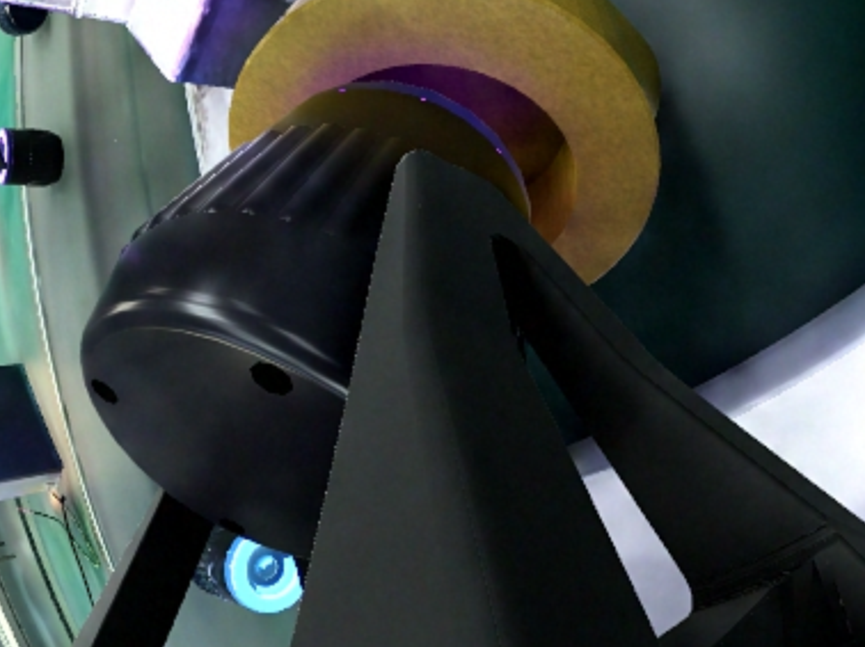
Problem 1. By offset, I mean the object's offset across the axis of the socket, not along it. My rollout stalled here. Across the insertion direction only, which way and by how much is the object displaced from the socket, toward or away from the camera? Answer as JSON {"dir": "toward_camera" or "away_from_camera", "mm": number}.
{"dir": "away_from_camera", "mm": 2.2}

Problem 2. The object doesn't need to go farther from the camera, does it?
No, it doesn't.

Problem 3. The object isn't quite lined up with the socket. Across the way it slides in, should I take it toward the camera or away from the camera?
toward

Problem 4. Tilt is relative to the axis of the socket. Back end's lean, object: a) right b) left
b

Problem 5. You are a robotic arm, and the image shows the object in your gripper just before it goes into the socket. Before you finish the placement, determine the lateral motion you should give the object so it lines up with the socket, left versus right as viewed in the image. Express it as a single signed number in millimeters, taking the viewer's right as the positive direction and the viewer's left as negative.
+8.0 mm

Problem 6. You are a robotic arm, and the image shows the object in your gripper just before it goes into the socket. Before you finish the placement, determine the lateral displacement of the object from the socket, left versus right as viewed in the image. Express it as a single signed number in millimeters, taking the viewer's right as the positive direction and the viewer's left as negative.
-8.0 mm

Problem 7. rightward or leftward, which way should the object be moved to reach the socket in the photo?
rightward

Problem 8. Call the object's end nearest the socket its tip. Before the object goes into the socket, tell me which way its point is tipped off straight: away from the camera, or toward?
Away

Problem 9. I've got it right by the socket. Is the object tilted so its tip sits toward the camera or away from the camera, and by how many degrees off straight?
Tip away from the camera, 12°

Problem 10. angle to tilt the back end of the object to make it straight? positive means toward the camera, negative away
-12°
